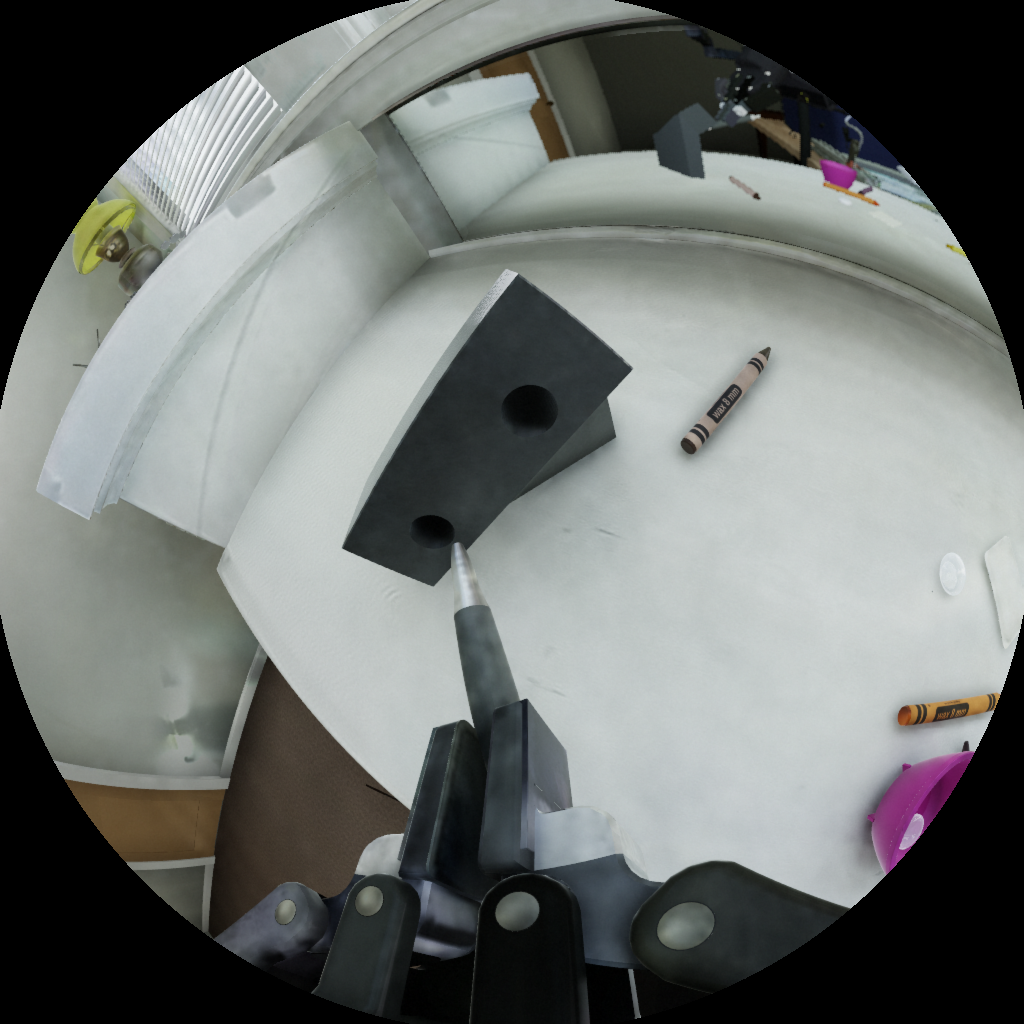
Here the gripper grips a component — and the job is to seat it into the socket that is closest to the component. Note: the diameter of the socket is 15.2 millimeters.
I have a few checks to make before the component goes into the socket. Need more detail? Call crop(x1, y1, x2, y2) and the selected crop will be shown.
crop(370, 440, 560, 630)
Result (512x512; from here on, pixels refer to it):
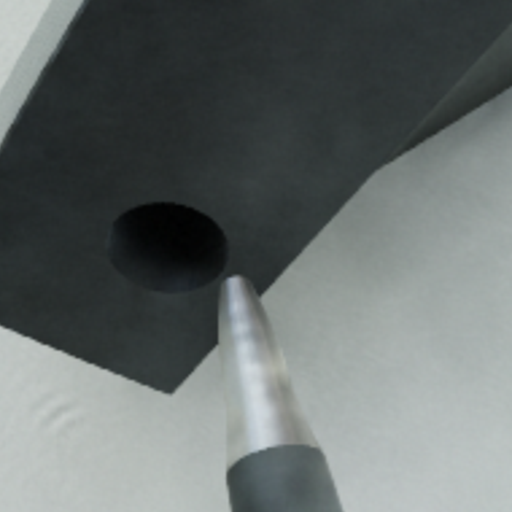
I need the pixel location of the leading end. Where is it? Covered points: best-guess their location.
[235, 284]
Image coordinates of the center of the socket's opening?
[167, 249]
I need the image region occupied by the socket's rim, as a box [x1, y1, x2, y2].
[106, 202, 228, 292]
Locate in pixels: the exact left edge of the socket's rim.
[106, 244]
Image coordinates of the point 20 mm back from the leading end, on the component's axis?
[269, 438]
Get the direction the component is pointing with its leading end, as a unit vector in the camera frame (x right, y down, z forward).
[-0.26, -0.72, 0.65]
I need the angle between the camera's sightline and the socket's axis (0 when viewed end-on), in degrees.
44°
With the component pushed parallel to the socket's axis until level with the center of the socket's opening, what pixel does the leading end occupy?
[237, 225]
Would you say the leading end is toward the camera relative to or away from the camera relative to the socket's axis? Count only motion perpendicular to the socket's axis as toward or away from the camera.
Toward
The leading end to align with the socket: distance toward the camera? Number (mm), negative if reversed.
-4.9
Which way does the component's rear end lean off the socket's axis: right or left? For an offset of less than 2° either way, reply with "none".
Right
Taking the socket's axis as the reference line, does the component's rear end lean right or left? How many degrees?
Right, 11°
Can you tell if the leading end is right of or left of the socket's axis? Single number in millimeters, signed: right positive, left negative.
8.3
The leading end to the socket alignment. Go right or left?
Left
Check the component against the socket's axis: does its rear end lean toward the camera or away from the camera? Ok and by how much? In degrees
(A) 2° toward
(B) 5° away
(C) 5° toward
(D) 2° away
B
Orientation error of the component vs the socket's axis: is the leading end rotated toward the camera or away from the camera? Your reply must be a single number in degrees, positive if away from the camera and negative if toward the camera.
-5
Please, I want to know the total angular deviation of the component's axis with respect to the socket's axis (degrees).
13°
